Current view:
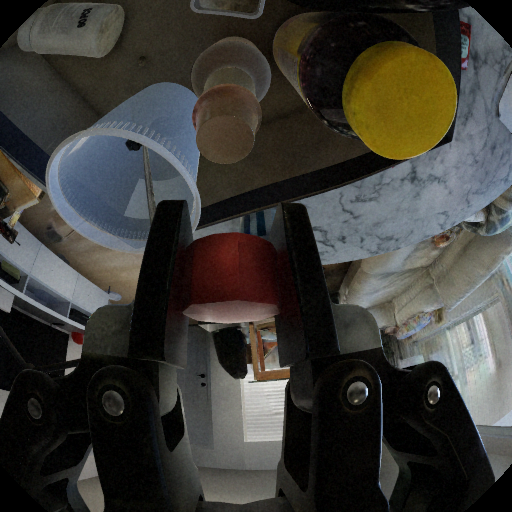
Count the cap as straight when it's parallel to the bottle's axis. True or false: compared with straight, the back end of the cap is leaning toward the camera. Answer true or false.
false

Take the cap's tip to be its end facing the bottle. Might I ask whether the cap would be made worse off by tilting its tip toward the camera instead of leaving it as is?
Yes

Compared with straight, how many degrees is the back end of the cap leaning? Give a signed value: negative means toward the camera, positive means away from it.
+5°

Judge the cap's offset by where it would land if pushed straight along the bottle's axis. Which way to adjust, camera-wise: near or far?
Near.

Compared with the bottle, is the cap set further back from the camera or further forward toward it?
Further back

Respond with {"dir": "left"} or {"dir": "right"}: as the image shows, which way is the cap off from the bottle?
{"dir": "right"}

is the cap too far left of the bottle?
no

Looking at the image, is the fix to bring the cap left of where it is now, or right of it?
The fix is to bring it left.
